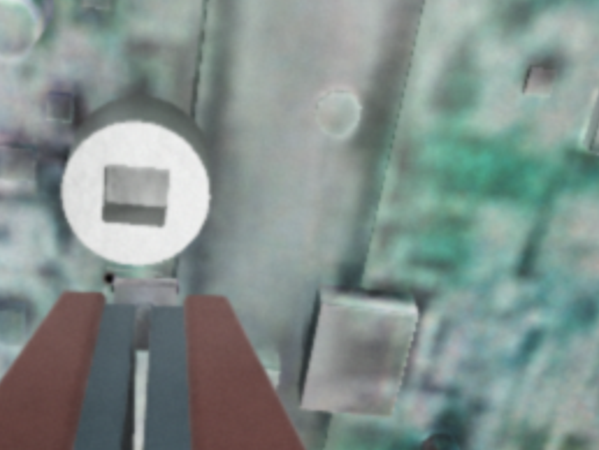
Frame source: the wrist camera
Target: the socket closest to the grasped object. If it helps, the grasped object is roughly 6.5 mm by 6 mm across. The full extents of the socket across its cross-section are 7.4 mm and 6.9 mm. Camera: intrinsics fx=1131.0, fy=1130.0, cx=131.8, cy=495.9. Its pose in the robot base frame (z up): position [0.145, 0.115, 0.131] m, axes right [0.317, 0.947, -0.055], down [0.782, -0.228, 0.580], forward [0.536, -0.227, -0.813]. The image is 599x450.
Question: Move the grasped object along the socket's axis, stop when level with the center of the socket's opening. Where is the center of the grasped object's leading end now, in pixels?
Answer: (153, 225)
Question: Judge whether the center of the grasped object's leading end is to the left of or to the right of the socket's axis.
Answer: Right
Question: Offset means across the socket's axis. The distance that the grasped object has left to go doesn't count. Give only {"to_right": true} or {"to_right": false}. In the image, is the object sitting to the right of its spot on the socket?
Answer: {"to_right": true}
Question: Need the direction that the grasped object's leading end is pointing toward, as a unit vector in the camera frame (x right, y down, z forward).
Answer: [0.03, -0.44, 0.90]
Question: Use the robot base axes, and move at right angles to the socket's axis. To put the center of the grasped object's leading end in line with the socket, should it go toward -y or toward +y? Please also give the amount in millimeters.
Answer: -y, 0.9 mm
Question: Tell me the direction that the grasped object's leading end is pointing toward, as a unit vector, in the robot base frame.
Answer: [0.15, -0.07, -0.99]
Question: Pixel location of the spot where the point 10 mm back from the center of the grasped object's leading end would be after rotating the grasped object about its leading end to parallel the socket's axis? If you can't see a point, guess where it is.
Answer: (140, 350)
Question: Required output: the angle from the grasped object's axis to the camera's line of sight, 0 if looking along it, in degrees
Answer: 16°
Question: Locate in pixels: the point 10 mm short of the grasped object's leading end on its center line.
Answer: (143, 333)
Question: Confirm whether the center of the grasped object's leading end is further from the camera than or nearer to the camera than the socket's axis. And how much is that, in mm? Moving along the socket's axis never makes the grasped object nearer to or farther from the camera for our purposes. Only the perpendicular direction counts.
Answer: Further, 3.1 mm
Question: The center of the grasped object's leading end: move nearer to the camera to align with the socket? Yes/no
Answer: Yes
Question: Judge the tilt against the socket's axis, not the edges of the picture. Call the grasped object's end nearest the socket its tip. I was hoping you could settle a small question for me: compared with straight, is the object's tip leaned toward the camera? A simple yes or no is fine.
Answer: No
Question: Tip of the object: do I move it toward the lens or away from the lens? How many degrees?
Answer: Toward the lens, 10°
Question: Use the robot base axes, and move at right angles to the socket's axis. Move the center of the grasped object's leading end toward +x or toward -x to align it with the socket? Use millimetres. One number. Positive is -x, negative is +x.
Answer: 3.9
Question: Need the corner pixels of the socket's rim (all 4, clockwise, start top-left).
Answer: (104, 163), (170, 169), (165, 227), (101, 222)
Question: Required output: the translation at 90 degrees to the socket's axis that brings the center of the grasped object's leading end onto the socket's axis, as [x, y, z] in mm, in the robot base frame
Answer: [-3.9, -0.9, 0.0]
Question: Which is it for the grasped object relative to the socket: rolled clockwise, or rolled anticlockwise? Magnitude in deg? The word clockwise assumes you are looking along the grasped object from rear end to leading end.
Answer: Anticlockwise, 4°
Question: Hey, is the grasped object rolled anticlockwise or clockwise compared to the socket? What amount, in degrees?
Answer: Anticlockwise, 4°
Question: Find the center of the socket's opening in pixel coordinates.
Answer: (135, 196)
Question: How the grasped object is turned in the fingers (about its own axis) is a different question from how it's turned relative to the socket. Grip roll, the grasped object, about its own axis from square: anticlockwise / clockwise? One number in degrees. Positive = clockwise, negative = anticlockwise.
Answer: -1
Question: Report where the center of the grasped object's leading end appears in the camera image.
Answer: (145, 303)
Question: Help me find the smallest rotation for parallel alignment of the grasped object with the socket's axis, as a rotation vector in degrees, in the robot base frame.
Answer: [4, 9, 0]
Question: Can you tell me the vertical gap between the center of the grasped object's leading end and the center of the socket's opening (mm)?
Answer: 20.5 mm
